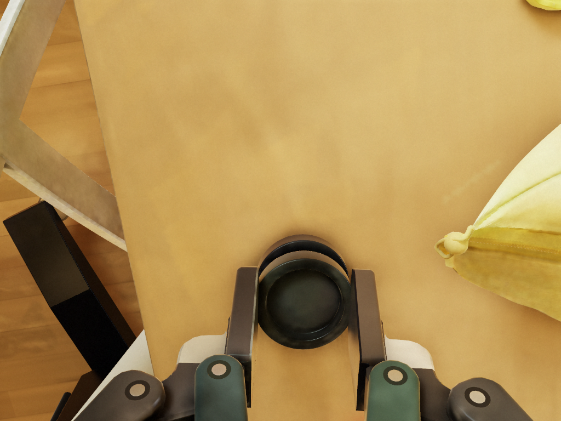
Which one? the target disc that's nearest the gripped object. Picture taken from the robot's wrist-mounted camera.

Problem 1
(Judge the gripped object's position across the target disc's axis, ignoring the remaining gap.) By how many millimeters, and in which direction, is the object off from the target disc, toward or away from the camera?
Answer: 1 mm away from the camera
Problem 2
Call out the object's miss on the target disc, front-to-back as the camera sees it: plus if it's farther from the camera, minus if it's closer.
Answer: +1 mm
